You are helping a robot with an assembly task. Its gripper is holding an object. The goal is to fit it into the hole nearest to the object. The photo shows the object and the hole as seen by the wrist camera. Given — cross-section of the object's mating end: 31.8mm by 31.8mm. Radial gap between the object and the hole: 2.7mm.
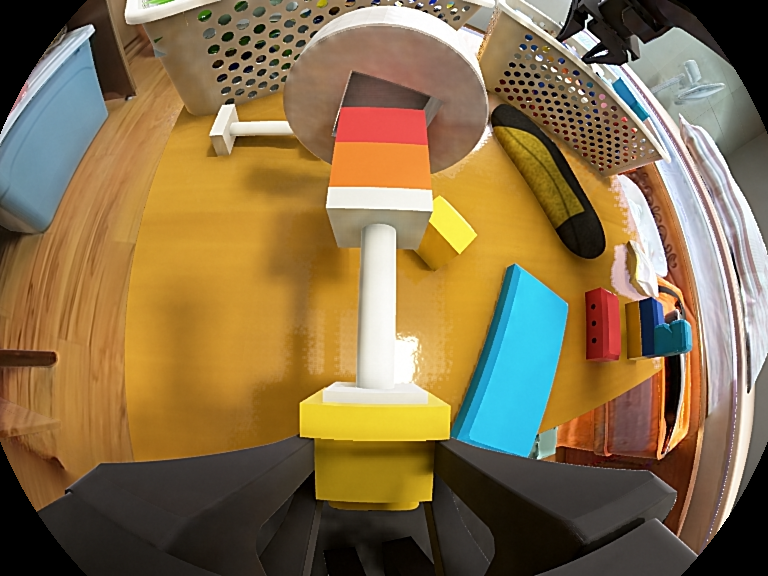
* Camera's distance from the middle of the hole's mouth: 12.5 cm
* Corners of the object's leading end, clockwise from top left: (340, 107), (424, 110), (414, 160), (346, 157)
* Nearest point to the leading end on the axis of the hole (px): (382, 124)
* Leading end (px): (381, 135)
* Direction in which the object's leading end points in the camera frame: [0.02, -0.97, 0.24]
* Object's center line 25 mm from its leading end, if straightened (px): (374, 179)
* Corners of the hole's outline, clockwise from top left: (350, 70), (444, 101), (408, 157), (331, 136)
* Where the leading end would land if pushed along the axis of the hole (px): (382, 129)
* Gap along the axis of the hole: 4.3 mm
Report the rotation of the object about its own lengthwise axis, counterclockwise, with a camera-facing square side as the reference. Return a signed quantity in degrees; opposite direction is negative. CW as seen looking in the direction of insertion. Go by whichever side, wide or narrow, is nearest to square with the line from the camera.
-0.4
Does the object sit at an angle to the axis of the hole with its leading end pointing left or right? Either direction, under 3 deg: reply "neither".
Left
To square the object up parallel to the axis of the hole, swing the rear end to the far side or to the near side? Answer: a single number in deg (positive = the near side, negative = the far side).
+2.9
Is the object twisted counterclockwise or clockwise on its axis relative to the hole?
Counterclockwise
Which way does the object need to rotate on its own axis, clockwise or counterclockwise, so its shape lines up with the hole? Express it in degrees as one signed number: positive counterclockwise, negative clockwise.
-16.2
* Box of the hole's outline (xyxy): [331, 70, 444, 157]
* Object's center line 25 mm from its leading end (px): (380, 181)
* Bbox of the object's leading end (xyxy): [340, 107, 424, 160]
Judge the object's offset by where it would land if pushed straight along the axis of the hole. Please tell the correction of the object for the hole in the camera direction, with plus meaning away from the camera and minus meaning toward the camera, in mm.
-6.5 mm
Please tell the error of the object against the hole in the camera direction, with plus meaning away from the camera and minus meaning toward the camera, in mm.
+6.5 mm
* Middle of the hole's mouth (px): (383, 117)
